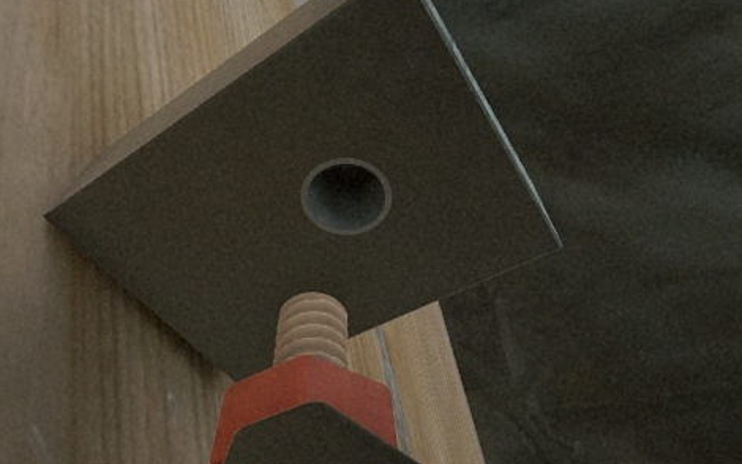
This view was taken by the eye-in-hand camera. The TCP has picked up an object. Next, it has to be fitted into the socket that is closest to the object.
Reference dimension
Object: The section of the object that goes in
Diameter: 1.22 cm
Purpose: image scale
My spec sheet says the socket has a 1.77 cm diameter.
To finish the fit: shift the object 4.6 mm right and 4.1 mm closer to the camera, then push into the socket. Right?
No. Tilt the object's rear end 3° left and 3° farther from the camera, pivoting on its leading end. Then make that move, and slide it straight in.
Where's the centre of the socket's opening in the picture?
(346, 198)
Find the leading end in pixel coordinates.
(313, 315)
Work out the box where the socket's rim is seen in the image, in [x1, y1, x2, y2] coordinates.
[307, 164, 385, 229]
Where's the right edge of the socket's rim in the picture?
(385, 201)
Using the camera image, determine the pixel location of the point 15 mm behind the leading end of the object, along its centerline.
(310, 380)
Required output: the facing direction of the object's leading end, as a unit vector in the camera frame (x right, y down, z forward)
[0.01, -0.53, 0.85]
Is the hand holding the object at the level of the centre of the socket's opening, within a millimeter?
No
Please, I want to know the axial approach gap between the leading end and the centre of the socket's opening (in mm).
33.2 mm
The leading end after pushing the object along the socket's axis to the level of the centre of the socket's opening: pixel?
(324, 211)
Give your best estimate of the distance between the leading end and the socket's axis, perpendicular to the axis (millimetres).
6.1 mm
